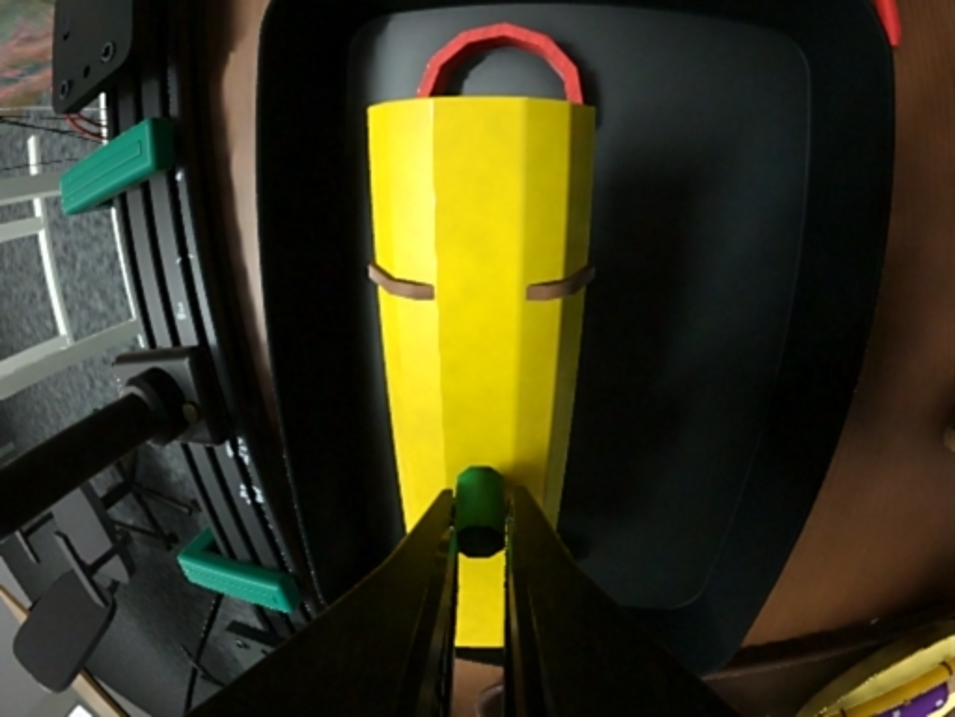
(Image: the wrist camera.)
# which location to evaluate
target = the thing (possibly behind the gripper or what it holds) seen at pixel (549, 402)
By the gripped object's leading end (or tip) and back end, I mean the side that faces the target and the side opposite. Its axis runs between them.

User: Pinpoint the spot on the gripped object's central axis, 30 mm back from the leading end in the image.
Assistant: (479, 516)

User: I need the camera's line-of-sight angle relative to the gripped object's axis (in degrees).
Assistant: 36°

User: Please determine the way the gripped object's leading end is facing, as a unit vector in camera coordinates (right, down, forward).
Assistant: [0.02, -0.46, 0.89]

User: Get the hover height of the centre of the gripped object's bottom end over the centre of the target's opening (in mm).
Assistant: 18.3 mm

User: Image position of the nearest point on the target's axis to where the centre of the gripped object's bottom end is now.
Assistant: (543, 434)

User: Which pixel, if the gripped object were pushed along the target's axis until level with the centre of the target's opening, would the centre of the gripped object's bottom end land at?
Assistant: (495, 398)

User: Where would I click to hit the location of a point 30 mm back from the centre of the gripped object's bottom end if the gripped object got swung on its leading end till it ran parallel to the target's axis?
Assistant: (448, 500)

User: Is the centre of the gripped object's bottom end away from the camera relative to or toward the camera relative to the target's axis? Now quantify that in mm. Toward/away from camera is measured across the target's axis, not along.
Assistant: away, 4.1 mm

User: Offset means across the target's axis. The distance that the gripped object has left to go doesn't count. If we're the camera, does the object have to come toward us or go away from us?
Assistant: toward us

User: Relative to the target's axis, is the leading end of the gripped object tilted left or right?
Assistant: left

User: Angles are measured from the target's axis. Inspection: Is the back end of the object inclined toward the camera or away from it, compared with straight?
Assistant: The back end is inclined 4° away from the camera.

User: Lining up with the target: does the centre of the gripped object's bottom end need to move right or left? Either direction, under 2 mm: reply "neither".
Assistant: right

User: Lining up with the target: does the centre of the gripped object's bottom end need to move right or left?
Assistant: right

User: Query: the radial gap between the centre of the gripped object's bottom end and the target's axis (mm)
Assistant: 15.3 mm
